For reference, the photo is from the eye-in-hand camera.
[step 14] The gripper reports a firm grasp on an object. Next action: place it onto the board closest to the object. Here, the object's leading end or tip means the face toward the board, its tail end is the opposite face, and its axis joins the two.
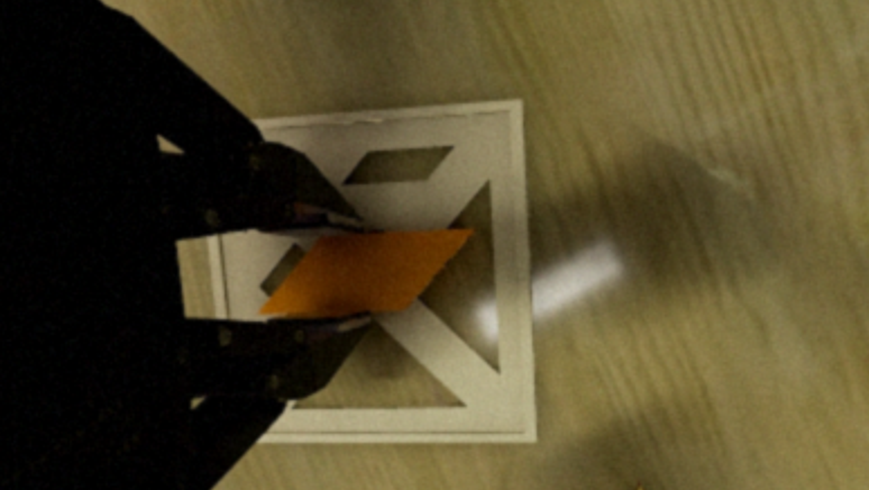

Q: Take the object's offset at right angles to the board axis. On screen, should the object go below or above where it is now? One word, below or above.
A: below
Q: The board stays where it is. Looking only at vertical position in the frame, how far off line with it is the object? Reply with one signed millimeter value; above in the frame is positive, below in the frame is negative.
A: +4 mm
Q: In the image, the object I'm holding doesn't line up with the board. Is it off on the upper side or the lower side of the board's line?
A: upper
